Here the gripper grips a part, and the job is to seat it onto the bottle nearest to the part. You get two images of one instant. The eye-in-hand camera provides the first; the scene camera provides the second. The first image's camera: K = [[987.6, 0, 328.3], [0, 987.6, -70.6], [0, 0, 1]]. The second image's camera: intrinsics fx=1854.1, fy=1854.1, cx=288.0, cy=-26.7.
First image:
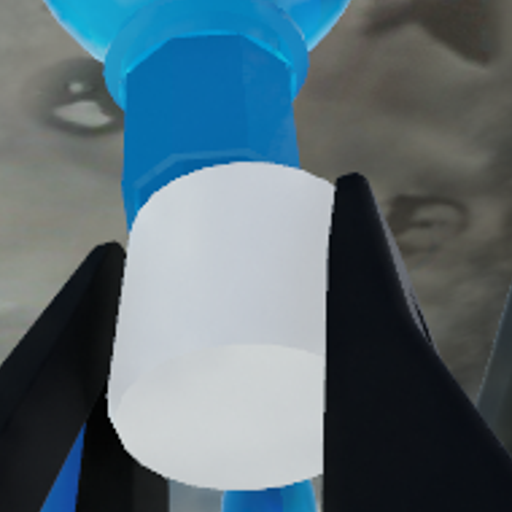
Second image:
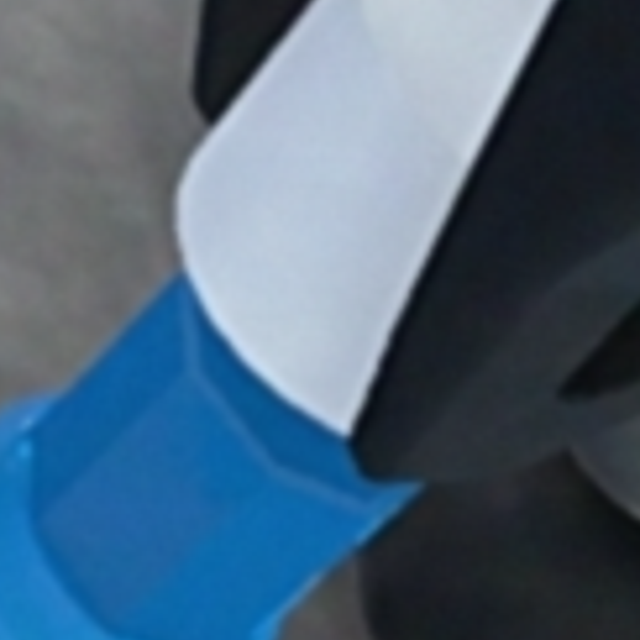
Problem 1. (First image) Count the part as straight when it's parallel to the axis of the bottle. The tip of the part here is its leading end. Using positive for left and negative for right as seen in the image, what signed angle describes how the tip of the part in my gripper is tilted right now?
-4°
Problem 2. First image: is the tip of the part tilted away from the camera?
yes
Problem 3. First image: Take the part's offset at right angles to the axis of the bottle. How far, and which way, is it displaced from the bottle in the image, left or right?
4 mm right
